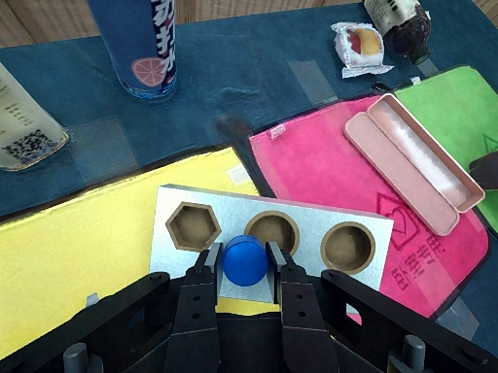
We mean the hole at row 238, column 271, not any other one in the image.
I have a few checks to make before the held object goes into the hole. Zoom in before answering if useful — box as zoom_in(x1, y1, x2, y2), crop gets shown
zoom_in(140, 170, 300, 330)
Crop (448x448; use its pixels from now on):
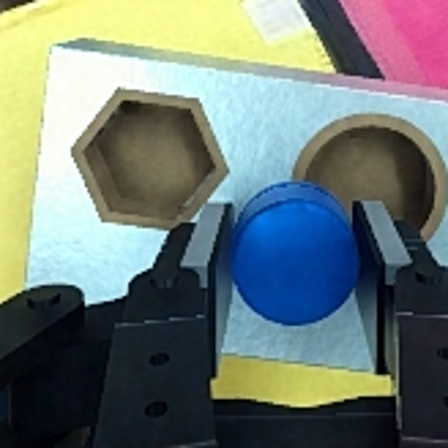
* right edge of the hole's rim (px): [435, 179]
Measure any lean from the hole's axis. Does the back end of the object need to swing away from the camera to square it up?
Yes
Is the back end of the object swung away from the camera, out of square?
No
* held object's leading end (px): [293, 239]
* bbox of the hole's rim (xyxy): [303, 126, 435, 254]
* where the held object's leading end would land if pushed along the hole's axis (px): [293, 231]
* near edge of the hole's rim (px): [359, 126]
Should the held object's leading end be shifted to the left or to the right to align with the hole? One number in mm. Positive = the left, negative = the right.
-21.2
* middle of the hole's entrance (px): [369, 190]
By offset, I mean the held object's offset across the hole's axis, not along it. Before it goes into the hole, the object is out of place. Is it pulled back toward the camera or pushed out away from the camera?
Pushed out
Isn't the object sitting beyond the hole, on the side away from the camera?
Yes
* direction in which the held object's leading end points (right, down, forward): [-0.03, -0.02, 1.00]
